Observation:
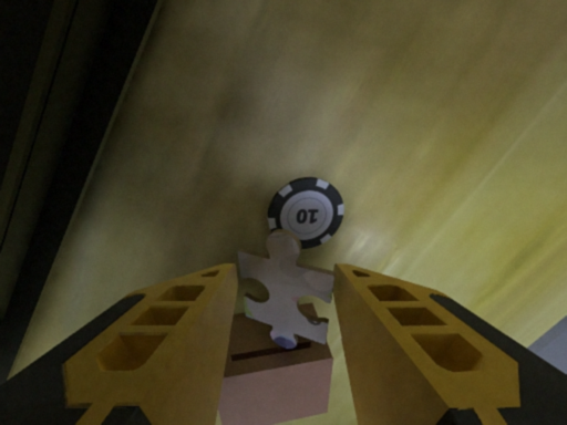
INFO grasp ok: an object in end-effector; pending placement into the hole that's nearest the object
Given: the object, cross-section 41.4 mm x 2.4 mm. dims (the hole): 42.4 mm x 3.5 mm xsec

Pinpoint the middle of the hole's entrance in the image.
(272, 351)

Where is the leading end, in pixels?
(284, 345)

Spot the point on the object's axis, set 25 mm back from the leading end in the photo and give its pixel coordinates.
(283, 312)

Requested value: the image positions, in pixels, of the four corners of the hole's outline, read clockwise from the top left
(230, 355), (310, 341), (312, 347), (230, 361)

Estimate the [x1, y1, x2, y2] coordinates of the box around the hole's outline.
[230, 341, 312, 361]

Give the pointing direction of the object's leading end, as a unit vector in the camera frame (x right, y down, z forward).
[0.00, 0.88, 0.47]

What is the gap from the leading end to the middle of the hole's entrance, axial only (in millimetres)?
2.4

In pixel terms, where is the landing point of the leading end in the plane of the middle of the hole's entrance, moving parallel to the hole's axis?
(284, 348)

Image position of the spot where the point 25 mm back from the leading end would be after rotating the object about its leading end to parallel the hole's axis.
(283, 310)

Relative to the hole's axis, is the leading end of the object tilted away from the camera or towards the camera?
Away

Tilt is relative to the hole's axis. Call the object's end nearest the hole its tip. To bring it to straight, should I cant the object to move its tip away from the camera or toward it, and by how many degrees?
Tip toward the camera, 3°

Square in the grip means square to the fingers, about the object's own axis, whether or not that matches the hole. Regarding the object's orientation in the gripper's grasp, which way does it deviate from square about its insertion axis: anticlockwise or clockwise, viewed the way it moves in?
Clockwise

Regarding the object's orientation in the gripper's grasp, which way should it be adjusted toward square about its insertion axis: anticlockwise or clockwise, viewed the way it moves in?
Anticlockwise

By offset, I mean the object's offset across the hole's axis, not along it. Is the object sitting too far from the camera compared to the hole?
Yes

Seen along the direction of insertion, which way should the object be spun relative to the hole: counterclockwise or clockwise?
It should be spun counterclockwise.

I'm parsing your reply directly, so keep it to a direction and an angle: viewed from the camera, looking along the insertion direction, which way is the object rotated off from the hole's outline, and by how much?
clockwise 31°
